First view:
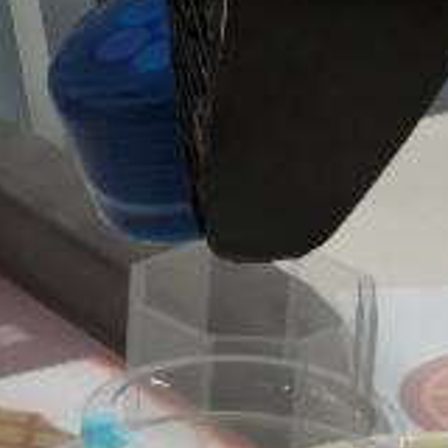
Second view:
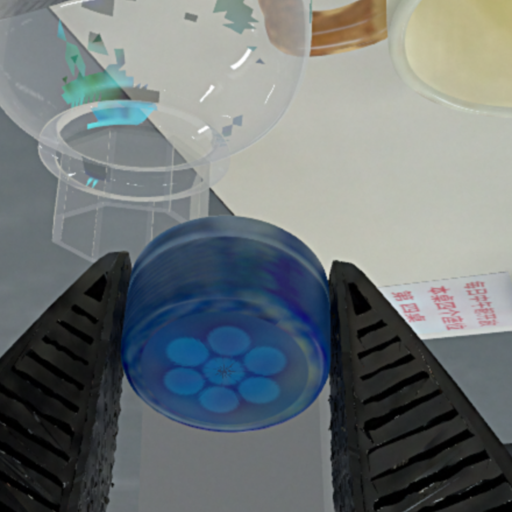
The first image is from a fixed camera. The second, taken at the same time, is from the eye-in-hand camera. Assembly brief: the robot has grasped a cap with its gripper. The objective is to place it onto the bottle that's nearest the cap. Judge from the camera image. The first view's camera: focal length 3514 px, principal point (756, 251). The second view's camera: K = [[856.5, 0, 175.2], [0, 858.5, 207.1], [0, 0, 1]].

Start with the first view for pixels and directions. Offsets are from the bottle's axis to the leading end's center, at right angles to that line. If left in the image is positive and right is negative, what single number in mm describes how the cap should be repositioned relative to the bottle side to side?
-2 mm

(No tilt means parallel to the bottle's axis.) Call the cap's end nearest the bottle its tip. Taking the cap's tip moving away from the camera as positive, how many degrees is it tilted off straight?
8°

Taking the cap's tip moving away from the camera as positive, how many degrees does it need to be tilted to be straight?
-8°

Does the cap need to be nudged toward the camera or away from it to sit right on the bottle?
Toward it

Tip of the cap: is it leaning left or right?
Right.

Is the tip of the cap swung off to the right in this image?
Yes.

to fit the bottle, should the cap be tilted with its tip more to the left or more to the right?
left
